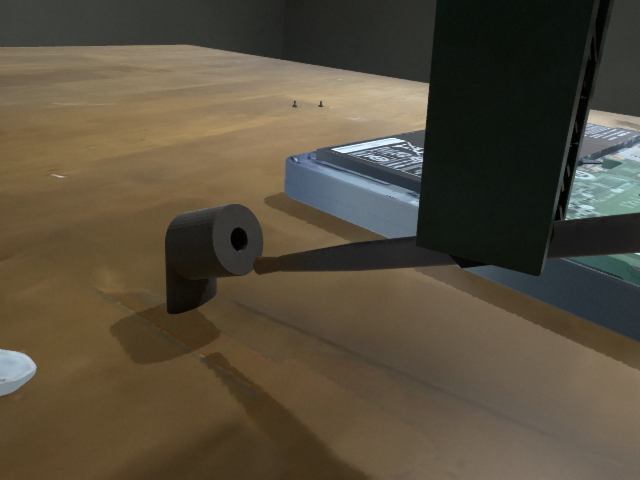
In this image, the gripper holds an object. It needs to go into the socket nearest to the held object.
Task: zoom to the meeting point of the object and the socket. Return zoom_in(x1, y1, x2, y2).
zoom_in(190, 180, 330, 320)
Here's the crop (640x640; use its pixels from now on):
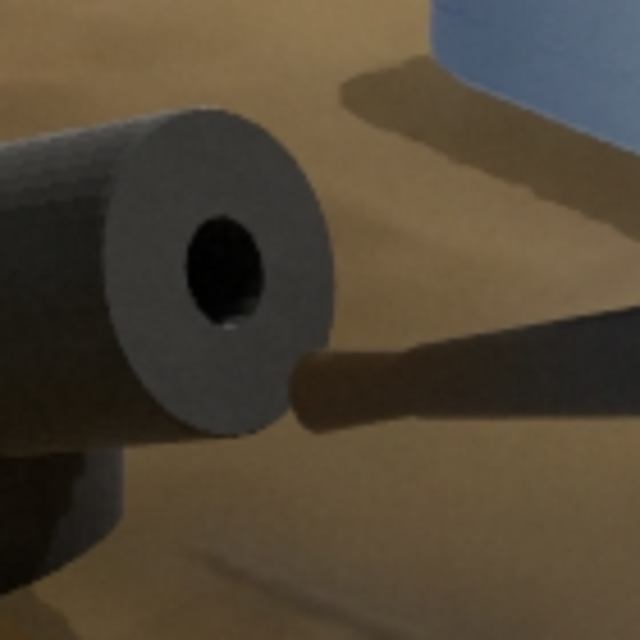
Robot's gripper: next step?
Move the object 8 mm up in the image. Then push it straight in.
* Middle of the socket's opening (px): (225, 271)
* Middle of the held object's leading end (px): (317, 392)
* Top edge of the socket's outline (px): (219, 215)
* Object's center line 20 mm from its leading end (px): (584, 369)
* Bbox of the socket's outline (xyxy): [184, 215, 264, 327]
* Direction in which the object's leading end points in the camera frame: [-0.81, 0.09, 0.57]
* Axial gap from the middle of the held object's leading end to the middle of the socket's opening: 6 mm
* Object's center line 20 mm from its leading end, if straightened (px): (582, 367)
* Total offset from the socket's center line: 8 mm
